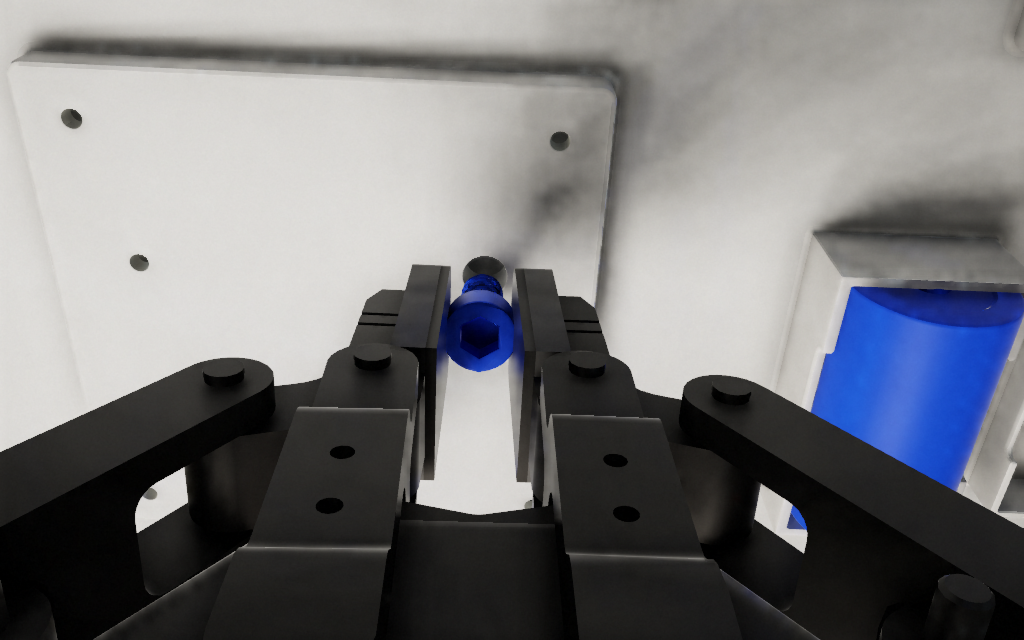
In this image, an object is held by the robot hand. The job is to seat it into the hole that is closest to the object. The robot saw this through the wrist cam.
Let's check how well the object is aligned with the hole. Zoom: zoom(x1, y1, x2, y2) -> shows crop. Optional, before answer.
zoom(390, 200, 570, 380)
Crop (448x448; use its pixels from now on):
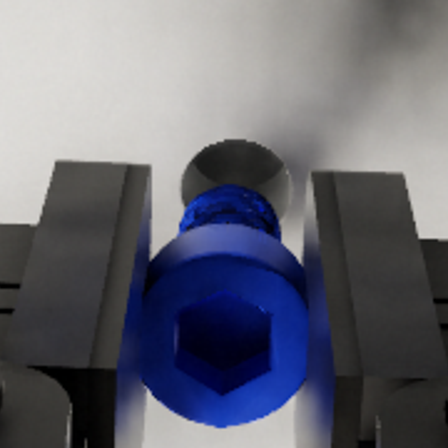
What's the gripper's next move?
Swing the object's back end 13 degrees further from the camera, pivoting on its leading end. Shift the object 2.2 mm nearer to the camera. Then push it straight in.
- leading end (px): [229, 232]
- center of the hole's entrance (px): [236, 190]
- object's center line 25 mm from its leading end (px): [223, 328]
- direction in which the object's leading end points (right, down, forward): [-0.01, -0.30, 0.95]
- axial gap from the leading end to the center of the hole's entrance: 3.1 mm
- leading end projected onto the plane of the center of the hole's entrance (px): [230, 214]
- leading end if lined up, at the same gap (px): [235, 208]
